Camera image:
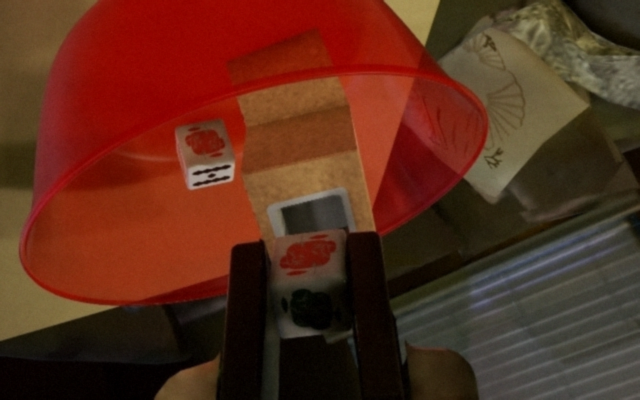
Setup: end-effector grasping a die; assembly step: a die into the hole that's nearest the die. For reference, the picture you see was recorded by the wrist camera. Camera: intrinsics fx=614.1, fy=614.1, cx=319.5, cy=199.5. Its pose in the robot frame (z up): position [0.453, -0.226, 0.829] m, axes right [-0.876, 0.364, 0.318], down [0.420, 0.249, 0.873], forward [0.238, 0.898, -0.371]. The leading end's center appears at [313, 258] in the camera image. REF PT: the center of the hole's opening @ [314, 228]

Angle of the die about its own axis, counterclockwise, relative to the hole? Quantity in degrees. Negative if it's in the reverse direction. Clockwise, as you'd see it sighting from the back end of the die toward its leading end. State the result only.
-7
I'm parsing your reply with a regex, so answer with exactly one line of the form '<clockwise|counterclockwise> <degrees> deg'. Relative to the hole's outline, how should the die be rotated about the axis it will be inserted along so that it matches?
counterclockwise 7 deg
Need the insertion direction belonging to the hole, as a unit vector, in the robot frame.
[0.00, 0.60, -0.80]
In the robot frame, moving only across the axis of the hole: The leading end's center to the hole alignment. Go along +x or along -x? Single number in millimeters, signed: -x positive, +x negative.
-1.9
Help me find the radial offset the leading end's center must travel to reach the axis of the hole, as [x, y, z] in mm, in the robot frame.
[1.9, 4.3, 3.2]
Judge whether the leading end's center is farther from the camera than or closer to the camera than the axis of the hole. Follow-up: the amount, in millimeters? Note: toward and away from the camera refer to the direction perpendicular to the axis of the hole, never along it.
5.6 mm closer
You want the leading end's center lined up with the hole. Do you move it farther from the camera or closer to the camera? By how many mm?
5.6 mm farther
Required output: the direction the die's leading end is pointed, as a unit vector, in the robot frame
[-0.03, 0.60, -0.80]
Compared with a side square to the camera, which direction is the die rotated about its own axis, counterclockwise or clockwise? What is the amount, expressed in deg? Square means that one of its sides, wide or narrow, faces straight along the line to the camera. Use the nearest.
6° counterclockwise
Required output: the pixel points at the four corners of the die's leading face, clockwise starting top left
[272, 232], [345, 226], [350, 283], [283, 289]
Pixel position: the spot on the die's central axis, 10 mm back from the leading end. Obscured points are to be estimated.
[313, 289]
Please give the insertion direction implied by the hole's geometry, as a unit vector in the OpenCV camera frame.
[-0.04, -0.55, 0.83]
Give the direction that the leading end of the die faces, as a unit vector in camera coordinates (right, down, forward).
[-0.01, -0.56, 0.83]
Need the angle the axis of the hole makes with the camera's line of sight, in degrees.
36
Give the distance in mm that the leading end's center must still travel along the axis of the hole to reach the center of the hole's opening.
18.9 mm
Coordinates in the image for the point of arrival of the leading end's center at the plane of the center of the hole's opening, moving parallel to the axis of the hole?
[310, 210]
